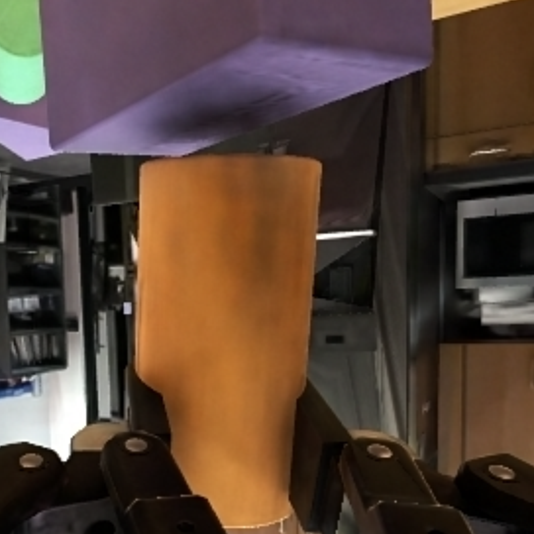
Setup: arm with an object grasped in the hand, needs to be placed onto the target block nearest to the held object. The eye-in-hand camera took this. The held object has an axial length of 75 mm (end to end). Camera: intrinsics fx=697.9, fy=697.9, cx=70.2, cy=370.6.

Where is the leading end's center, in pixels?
[228, 164]
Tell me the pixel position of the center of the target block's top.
[209, 117]
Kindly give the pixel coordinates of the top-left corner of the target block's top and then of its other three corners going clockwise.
[47, 153], [262, 41], [436, 66], [179, 158]
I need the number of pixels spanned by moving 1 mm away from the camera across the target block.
1.2
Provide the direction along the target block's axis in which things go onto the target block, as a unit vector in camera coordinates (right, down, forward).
[-0.06, -0.99, -0.10]
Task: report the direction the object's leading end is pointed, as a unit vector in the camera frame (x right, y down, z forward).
[0.01, -0.98, -0.18]
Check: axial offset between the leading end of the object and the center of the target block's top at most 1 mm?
No
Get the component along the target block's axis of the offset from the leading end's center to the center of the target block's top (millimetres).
9.2
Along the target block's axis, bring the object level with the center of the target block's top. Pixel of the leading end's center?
[227, 120]
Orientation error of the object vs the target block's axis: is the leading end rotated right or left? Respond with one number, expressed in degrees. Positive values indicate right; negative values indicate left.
+5
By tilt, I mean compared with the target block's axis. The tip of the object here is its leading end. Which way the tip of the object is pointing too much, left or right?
It points too much to the right.
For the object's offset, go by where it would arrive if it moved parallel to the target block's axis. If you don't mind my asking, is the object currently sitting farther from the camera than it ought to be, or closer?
farther
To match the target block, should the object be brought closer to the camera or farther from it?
Closer
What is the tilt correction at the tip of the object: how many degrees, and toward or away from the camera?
4° away from the camera
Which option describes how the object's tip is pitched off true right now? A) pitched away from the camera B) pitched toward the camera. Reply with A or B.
B
